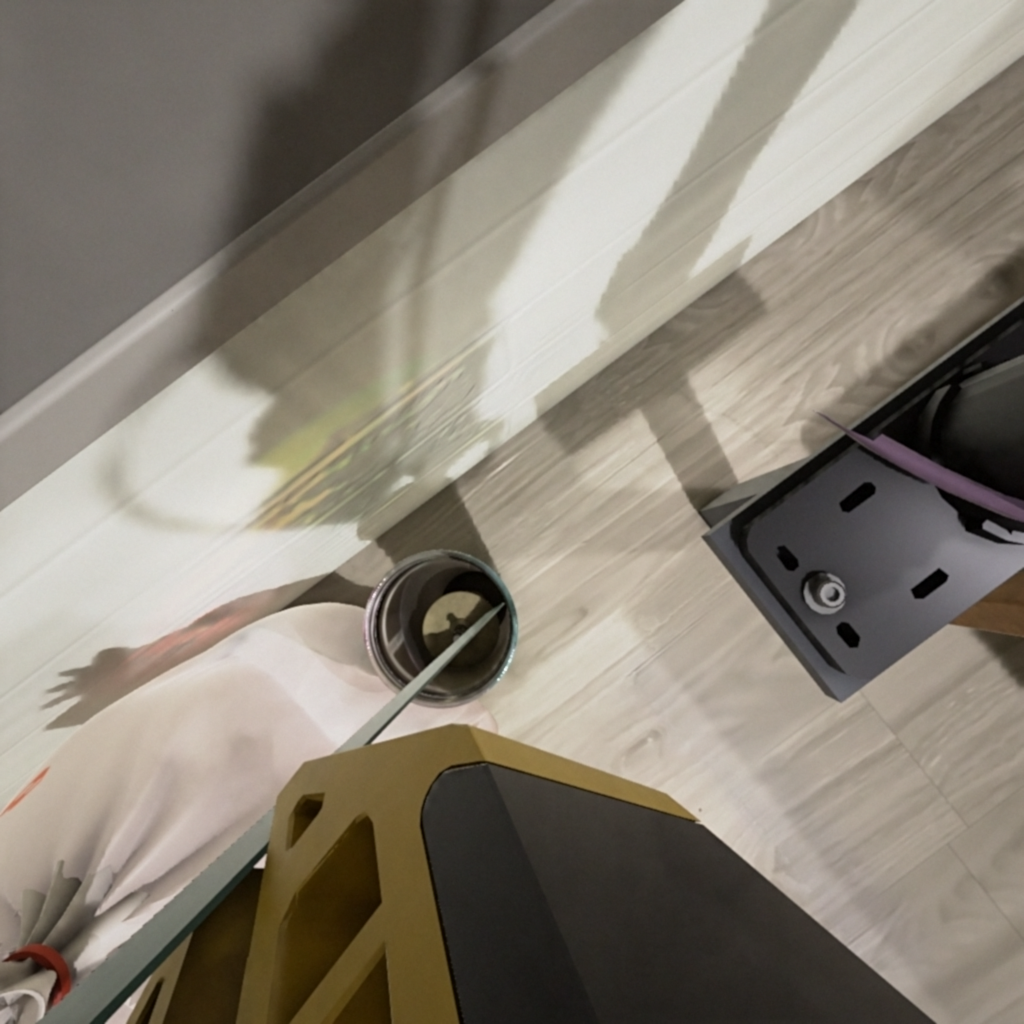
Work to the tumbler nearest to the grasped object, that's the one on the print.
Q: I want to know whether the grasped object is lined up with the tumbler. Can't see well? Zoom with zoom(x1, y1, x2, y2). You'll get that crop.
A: zoom(250, 400, 690, 840)
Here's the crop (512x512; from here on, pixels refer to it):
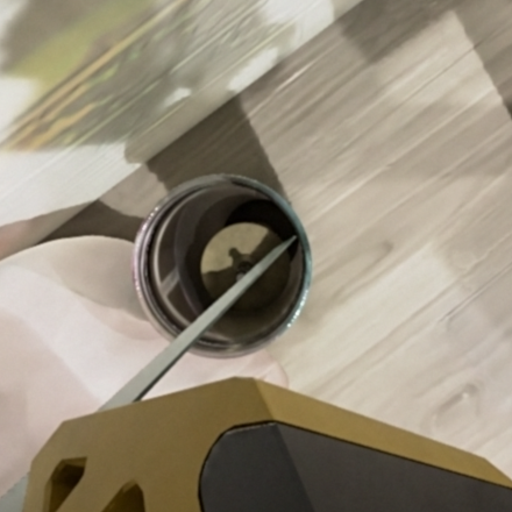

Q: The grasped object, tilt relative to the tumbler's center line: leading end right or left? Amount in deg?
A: right, 0.5°

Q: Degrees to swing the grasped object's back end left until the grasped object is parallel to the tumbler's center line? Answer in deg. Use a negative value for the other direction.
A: -0.5

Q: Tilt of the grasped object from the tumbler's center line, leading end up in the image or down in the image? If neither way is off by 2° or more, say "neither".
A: neither

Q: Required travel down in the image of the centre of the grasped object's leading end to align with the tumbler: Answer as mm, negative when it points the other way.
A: 12.7

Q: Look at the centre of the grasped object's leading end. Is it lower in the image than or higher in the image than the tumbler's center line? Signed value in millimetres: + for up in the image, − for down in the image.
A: 12.7

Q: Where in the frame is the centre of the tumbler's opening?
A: (220, 265)

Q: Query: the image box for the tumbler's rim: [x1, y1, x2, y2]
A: [135, 179, 306, 354]

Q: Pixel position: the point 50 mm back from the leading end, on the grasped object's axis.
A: (275, 253)

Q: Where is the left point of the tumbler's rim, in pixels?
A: (135, 265)

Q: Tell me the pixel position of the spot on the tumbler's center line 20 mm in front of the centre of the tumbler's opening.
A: (212, 271)

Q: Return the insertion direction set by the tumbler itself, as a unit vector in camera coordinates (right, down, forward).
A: [0.06, 0.08, 0.99]

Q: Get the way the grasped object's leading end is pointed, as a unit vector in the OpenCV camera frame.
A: [0.07, 0.08, 0.99]

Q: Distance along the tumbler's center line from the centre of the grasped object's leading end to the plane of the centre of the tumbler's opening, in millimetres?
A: Hard to tell from nearly end-on: about 0 to 19 mm. A look from the side would help.

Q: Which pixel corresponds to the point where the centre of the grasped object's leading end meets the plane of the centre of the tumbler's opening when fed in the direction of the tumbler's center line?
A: (287, 241)
